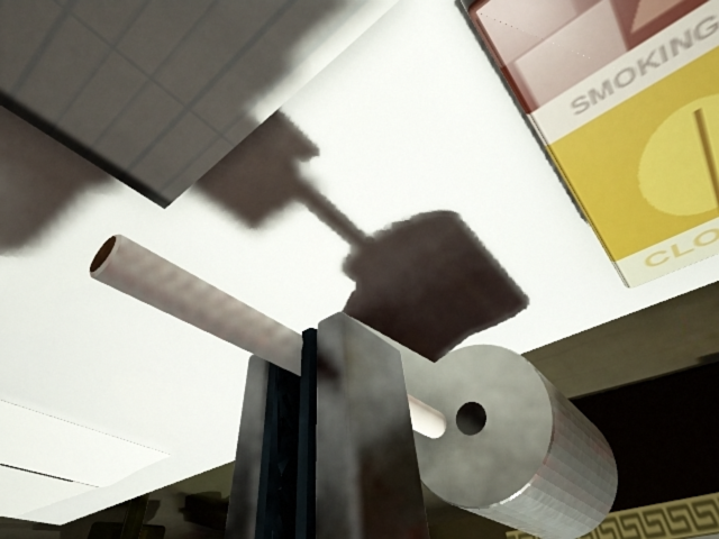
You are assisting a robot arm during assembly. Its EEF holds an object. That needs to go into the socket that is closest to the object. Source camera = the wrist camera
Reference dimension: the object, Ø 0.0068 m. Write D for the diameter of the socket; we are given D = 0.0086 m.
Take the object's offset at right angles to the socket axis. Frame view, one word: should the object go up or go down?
up

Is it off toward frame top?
No

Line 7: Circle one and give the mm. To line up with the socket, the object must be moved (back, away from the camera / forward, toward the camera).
Forward, toward the camera, 5 mm

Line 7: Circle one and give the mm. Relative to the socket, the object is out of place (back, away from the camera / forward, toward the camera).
Back, away from the camera, 5 mm

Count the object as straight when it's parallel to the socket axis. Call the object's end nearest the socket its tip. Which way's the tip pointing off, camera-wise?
Away from the camera.
